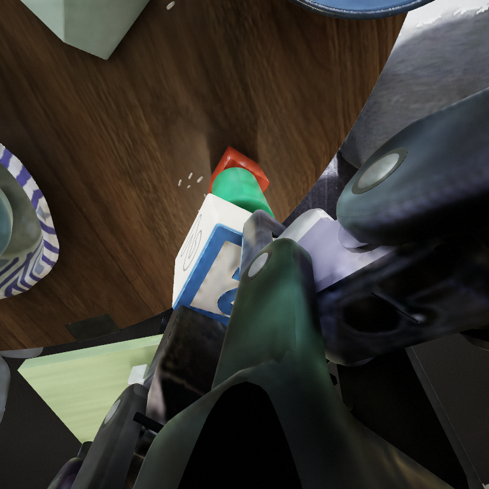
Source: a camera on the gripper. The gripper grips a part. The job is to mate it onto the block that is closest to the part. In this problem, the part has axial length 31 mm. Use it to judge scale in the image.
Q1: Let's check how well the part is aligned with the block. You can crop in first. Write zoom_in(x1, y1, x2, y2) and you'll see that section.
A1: zoom_in(100, 140, 290, 330)
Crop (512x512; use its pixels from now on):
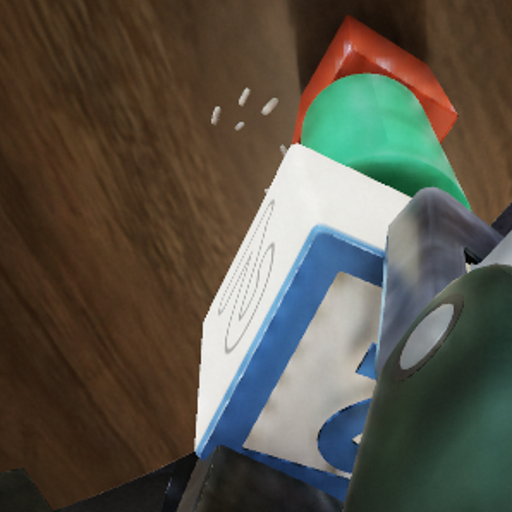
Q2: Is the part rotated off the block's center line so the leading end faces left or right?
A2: left
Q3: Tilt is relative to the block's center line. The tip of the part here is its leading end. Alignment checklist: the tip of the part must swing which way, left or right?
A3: right
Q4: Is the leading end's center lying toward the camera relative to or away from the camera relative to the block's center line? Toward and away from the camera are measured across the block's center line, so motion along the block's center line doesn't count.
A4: away
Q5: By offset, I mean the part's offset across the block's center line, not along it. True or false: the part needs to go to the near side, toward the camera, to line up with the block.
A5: True
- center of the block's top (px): [384, 248]
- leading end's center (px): [340, 275]
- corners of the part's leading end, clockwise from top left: [292, 139], [477, 227], [380, 387], [201, 323]
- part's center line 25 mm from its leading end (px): [369, 366]
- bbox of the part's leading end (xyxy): [201, 139, 477, 387]
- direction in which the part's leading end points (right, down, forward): [-0.20, -0.44, 0.88]
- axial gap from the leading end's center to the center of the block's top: 5 mm
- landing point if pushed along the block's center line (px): [340, 260]
